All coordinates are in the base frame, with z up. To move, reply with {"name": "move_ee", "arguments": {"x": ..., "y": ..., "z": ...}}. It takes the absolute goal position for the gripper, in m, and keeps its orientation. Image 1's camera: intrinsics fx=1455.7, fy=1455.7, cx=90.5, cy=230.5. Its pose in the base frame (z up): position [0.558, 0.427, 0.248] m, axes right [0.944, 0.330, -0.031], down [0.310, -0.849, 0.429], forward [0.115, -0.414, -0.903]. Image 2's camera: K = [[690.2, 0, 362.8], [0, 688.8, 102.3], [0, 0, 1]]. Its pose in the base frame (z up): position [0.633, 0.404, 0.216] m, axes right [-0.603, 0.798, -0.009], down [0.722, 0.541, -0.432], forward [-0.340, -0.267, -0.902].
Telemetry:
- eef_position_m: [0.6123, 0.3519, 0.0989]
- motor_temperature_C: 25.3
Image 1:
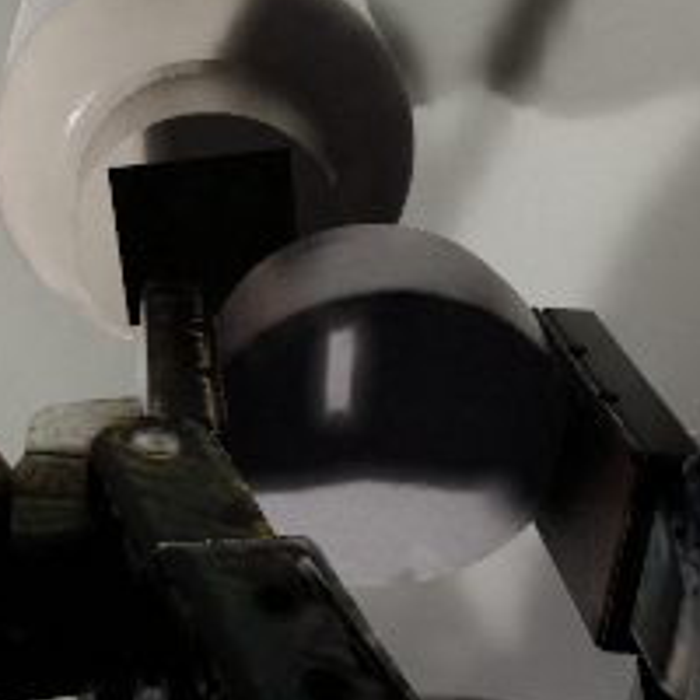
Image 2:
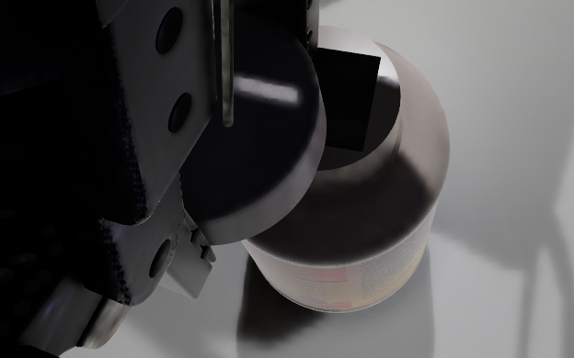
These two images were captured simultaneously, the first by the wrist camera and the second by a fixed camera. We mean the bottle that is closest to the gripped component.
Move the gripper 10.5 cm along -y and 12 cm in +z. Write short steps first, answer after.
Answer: Now at [0.6123, 0.3519, 0.0989]
Move by [0.0000, -0.1050, 0.1200]
x: 0.6123 + 0.0000 = 0.6123
y: 0.3519 - 0.1050 = 0.2469
z: 0.0989 + 0.1200 = 0.2189
Final answer: {"name": "move_ee", "arguments": {"x": 0.6123, "y": 0.2469, "z": 0.2189}}

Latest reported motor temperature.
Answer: 25.3 C
